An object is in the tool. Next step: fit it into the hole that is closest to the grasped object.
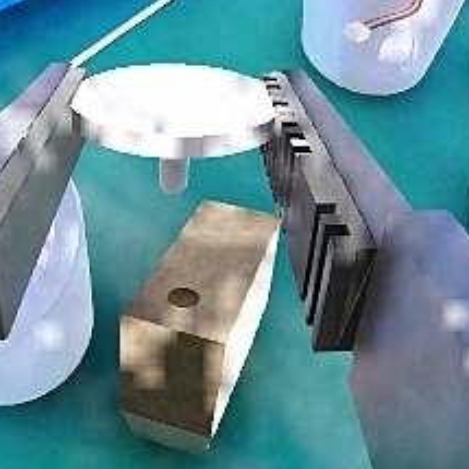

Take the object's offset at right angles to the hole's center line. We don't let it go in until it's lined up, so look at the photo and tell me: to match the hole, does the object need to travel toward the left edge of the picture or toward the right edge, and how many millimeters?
Toward the right edge, 3.1 mm
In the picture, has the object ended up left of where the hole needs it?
Yes
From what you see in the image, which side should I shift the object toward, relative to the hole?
The right
